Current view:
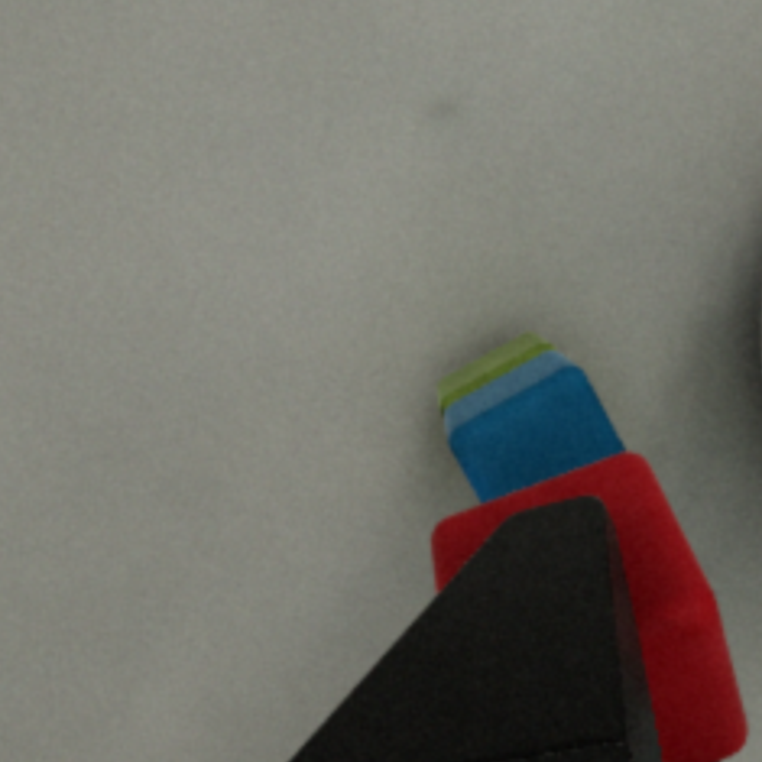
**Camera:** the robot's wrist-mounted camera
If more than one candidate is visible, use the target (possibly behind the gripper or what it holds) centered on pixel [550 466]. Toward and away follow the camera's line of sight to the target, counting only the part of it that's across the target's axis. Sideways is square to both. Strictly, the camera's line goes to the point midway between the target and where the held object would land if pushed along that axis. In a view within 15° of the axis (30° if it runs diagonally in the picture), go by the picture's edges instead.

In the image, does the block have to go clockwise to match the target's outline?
No.
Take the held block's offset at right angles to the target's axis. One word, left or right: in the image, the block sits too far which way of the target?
left
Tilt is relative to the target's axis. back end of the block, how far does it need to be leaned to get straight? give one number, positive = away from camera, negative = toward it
-21°
